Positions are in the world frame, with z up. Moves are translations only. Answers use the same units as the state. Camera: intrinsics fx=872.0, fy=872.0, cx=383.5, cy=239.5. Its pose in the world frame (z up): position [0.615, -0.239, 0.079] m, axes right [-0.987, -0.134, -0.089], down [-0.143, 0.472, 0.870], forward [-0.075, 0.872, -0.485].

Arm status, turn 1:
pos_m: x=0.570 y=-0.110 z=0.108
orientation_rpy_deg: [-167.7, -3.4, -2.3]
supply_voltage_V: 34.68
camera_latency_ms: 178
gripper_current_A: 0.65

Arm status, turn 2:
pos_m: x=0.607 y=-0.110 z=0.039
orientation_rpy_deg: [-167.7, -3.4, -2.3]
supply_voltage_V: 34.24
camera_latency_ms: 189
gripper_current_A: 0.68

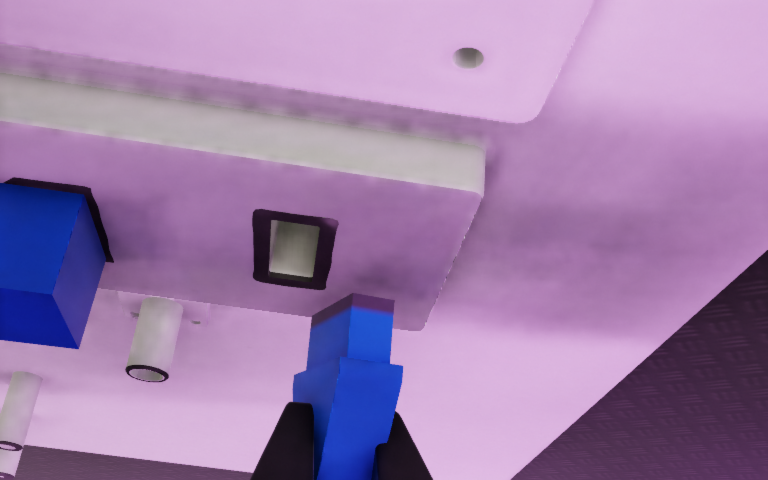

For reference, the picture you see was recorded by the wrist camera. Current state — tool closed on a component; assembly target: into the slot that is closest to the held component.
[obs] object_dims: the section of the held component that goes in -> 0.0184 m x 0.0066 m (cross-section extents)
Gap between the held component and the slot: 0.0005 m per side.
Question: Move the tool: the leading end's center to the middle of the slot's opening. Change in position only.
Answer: x=0.010 y=0.000 z=-0.008
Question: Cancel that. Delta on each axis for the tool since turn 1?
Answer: x=0.037 y=0.000 z=-0.069
